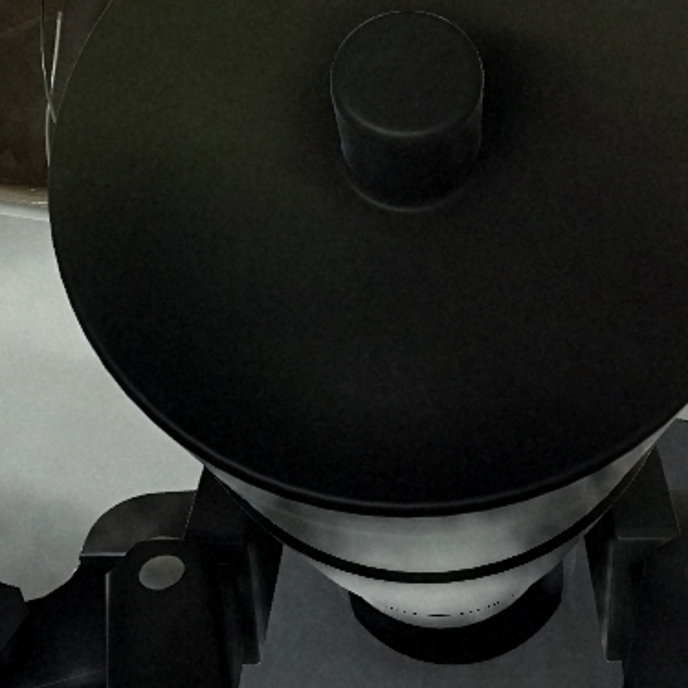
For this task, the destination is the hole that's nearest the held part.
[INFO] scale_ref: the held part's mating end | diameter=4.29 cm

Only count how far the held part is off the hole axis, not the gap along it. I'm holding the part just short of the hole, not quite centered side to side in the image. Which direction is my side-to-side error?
Leftward.
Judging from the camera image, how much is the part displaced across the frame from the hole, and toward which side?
2 mm toward the left
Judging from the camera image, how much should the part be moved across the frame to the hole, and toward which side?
2 mm toward the right
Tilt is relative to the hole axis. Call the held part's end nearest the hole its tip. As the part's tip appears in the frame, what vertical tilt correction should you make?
Tip tilted down
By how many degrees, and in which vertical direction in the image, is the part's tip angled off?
6° up
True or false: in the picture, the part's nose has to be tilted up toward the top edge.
False
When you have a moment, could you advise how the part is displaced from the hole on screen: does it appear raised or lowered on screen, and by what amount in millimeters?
Raised, 4 mm
